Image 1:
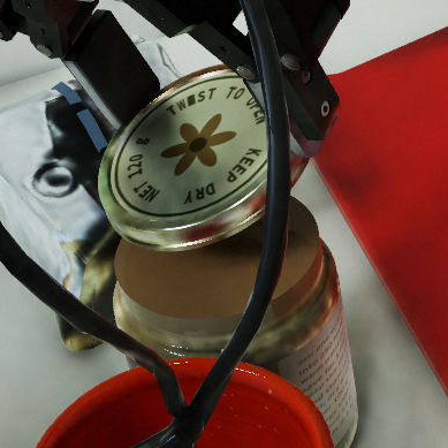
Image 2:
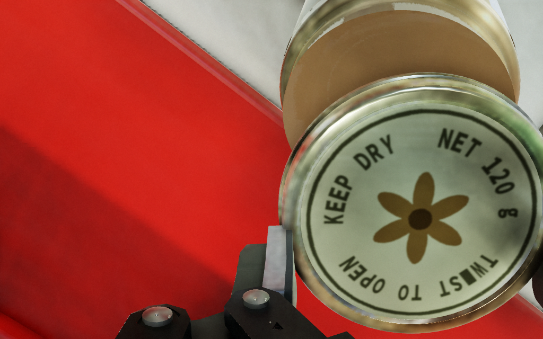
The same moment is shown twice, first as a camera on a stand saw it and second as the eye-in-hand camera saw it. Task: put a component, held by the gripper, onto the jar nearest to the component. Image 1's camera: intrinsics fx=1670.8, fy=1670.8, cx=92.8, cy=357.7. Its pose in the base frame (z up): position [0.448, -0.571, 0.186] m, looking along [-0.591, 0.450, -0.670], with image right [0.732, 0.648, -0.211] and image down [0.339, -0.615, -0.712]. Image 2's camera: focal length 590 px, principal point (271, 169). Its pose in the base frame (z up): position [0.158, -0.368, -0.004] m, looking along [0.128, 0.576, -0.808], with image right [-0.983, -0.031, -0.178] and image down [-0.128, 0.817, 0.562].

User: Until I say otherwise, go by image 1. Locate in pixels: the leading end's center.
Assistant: (208, 161)
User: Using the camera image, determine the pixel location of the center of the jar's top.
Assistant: (215, 248)
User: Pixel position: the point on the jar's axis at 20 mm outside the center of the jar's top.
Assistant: (205, 200)
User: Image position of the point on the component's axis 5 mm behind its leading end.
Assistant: (202, 151)
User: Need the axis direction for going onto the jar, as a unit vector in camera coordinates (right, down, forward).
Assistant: [0.21, 0.71, 0.67]
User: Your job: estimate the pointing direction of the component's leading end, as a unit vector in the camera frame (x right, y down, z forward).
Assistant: [0.46, 0.58, 0.67]
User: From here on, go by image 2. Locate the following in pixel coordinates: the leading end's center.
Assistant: (414, 206)
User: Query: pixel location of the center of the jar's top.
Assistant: (394, 120)
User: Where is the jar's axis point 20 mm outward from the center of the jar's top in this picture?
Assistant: (393, 157)
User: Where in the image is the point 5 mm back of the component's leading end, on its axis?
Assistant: (417, 214)
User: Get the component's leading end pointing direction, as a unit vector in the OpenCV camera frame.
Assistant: [0.03, -0.36, 0.93]
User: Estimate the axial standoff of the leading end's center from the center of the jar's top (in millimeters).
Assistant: 24.3
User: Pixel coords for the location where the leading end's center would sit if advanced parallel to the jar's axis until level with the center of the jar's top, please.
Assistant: (412, 157)
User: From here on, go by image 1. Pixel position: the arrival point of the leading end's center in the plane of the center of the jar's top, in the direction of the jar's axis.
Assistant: (220, 220)
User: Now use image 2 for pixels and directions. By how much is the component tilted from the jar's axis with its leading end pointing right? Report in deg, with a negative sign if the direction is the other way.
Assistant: -10
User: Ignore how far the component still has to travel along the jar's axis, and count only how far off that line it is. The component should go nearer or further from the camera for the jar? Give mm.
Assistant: Nearer, 13.1 mm.
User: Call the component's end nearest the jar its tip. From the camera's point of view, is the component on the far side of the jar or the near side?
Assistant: The far side
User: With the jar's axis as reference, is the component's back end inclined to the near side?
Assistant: yes
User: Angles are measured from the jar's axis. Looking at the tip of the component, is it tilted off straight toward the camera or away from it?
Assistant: Away
